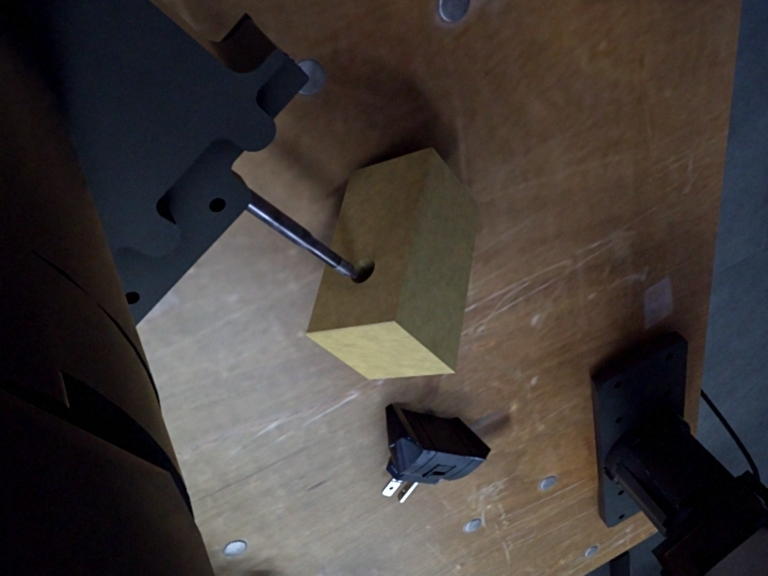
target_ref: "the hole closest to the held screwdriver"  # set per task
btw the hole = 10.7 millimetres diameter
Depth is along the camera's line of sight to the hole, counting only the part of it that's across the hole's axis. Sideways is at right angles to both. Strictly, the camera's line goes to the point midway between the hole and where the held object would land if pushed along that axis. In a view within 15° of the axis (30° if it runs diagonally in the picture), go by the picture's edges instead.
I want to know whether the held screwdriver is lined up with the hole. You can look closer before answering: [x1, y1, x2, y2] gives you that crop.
[290, 220, 390, 320]
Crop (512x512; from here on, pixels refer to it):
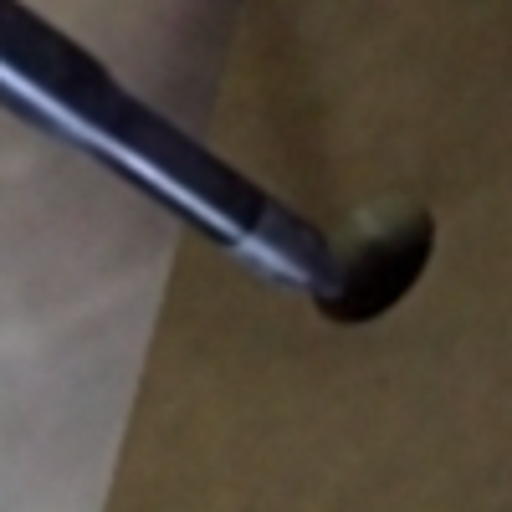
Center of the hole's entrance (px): [372, 259]
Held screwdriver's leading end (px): [338, 287]
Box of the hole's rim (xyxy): [311, 195, 434, 325]
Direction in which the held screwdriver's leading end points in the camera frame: [0.60, 0.43, 0.68]
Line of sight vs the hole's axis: 50.8 degrees
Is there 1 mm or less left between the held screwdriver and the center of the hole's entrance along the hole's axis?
Yes
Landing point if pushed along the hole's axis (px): [345, 292]
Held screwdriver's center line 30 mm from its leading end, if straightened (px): [65, 50]
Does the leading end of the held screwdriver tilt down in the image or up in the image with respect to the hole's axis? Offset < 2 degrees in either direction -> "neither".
Up
